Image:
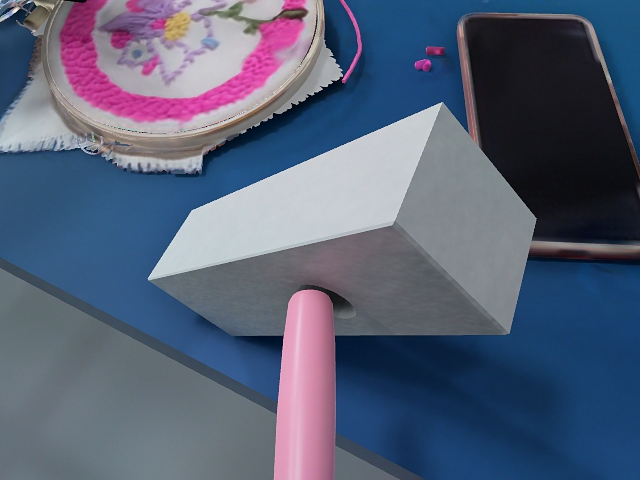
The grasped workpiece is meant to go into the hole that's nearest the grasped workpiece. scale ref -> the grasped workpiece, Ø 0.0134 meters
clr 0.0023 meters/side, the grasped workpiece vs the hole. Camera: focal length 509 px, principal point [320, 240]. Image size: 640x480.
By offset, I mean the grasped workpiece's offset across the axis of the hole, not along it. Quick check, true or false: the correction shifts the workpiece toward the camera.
False
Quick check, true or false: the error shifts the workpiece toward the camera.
True
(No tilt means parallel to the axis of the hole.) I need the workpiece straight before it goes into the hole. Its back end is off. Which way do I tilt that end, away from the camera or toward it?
Away from the camera.
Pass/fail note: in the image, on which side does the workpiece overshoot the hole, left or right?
Left
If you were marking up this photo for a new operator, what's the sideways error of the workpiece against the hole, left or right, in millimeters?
Left, 4.0 mm
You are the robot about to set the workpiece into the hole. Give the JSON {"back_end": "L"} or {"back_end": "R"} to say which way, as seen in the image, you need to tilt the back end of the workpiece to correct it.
{"back_end": "L"}
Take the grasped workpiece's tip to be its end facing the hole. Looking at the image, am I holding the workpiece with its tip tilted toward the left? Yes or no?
Yes
